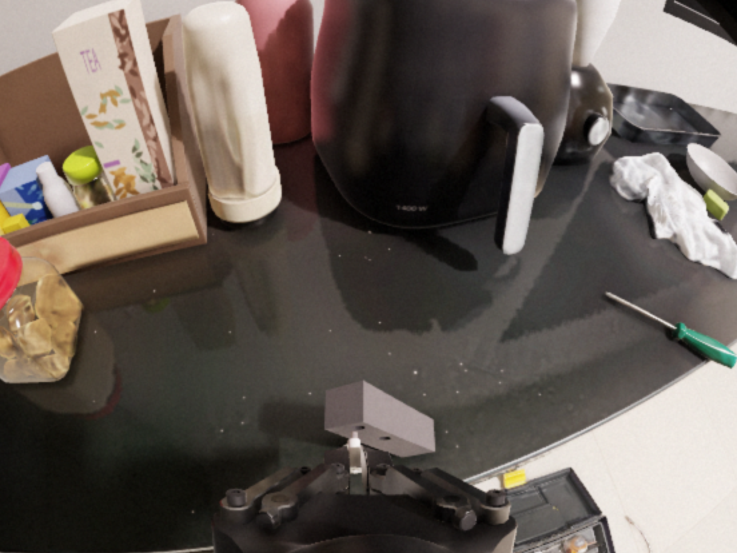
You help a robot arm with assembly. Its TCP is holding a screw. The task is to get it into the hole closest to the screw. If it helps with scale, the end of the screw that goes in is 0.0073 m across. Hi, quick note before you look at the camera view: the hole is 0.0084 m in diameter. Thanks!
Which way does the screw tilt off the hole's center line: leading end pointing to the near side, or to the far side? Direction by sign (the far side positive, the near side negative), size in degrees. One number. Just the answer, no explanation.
+8
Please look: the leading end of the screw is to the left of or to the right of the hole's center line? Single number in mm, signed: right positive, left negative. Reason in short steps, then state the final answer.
Leading end at (354, 432), hole at (357, 427)
Gap along the axis ≈ 2.7 mm
Pushed straight in, it lands at (354, 427)
Its miss has a component of 3.7 px left
Scale that way ≈ 1.75 px/mm
Offset = 3.7 / 1.75 = 2.1 mm
Final answer: -2.1
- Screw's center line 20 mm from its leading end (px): (354, 464)
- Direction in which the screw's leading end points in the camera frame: [0.01, -0.72, 0.70]
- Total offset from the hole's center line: 2.1 mm
